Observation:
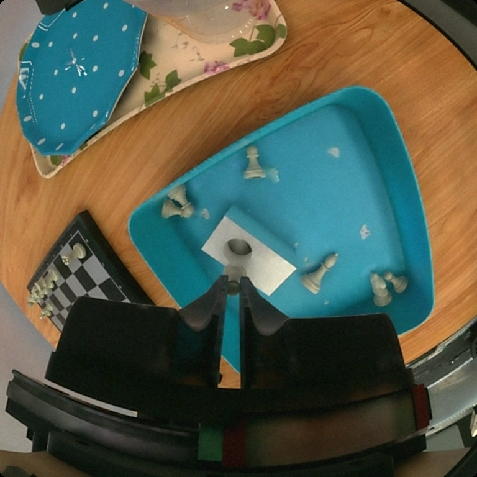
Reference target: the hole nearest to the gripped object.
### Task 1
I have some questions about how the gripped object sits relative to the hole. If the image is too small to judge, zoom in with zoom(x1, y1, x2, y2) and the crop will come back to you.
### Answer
zoom(190, 210, 290, 310)
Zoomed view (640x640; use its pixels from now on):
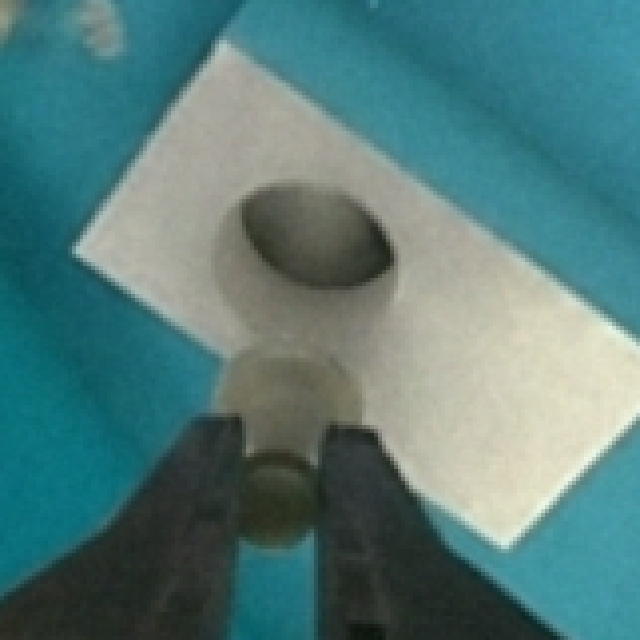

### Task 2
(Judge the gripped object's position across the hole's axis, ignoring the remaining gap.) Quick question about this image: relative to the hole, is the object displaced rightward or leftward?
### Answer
It's displaced rightward.

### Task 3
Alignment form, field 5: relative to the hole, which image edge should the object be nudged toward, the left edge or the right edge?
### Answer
Left edge

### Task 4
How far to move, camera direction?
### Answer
10 mm toward the camera.

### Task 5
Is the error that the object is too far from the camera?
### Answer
Yes

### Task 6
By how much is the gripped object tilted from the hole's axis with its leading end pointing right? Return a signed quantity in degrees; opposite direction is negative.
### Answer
-6
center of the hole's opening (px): (303, 267)
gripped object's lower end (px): (289, 397)
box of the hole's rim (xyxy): [211, 180, 397, 350]
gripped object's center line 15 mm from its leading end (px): (278, 478)
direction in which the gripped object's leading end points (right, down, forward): [0.06, -0.42, 0.91]
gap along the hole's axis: 10 mm
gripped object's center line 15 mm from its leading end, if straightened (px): (261, 474)
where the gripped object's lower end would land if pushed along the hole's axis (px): (306, 352)
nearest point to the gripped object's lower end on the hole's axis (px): (286, 310)
